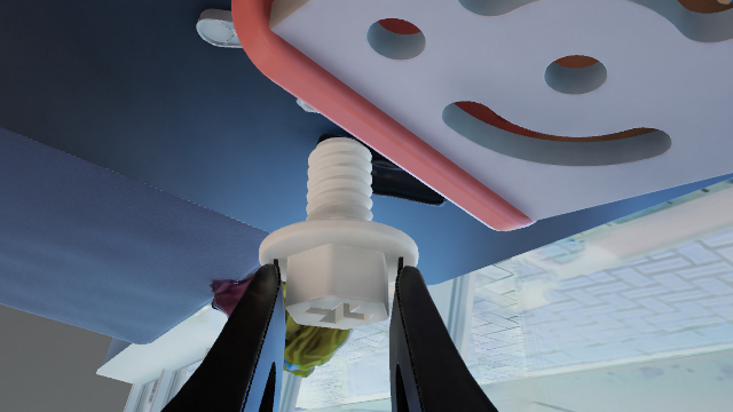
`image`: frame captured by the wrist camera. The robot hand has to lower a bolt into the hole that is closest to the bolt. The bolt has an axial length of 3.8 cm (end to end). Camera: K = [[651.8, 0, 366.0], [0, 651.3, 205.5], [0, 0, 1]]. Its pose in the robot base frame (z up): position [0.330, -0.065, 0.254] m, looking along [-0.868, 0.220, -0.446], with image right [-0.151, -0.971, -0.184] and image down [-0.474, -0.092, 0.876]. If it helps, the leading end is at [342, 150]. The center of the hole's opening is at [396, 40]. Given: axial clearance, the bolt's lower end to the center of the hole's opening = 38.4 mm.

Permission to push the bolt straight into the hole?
No. Tilt the bolt's rear end 11° to the left, pivoting on its leading end. Move the bolt 7 mm to the right and 4 mm away from the viewer. Then slide it straight in.

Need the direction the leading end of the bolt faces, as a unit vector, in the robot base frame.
[0.03, 0.19, -0.98]

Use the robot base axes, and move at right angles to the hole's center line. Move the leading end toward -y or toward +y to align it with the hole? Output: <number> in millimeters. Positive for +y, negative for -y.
-5

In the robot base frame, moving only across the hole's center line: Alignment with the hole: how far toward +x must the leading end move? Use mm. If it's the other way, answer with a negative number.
-6

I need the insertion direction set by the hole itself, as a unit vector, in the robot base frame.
[0.00, 0.00, -1.00]

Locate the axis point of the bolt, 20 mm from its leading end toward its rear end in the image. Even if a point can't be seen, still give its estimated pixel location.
[341, 230]

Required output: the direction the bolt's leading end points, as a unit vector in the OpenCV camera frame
[-0.01, -0.89, 0.46]

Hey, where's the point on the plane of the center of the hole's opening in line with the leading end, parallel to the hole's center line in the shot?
[372, 22]

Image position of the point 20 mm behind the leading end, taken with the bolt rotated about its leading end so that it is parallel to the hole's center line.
[323, 229]
